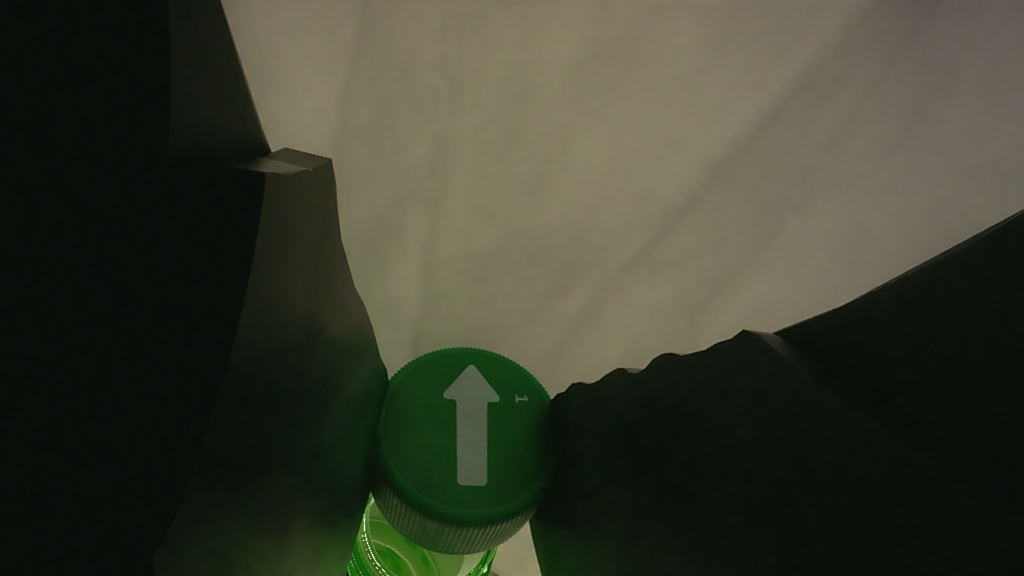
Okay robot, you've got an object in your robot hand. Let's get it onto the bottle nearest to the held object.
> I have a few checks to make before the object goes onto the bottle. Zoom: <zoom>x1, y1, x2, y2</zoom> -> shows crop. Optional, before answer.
<zoom>290, 306, 560, 576</zoom>
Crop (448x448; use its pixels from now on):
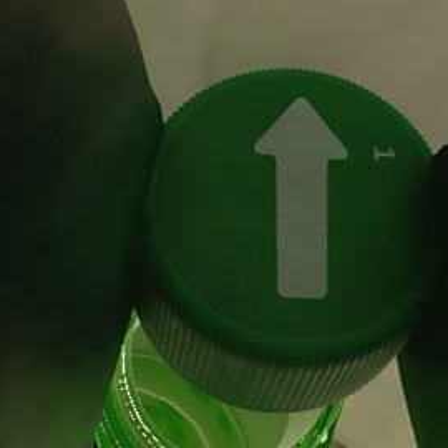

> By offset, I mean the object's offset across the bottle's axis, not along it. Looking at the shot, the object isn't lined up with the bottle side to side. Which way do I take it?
Left

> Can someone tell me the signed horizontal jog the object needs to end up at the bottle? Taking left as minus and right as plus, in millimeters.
-1 mm

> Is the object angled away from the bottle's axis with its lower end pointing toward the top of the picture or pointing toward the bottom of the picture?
Down

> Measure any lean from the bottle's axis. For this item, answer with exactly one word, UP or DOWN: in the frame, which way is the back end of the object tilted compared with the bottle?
UP

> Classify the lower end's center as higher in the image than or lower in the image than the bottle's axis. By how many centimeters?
0.6 cm higher

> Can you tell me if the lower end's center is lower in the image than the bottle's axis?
No

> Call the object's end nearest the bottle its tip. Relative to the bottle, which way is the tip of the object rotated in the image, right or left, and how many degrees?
Right, 7 degrees

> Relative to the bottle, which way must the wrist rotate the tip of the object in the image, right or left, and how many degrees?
Left, 7 degrees

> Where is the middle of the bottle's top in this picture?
[239, 343]

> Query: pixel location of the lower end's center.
[281, 252]

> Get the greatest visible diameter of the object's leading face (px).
296

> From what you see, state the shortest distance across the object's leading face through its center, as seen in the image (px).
285

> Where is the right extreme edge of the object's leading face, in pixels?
[422, 264]

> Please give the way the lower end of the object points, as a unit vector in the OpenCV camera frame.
[-0.23, 0.69, 0.68]

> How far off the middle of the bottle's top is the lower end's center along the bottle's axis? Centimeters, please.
0.9 cm

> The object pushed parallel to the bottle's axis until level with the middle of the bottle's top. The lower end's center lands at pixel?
[258, 284]

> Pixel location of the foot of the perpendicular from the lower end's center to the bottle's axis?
[261, 314]
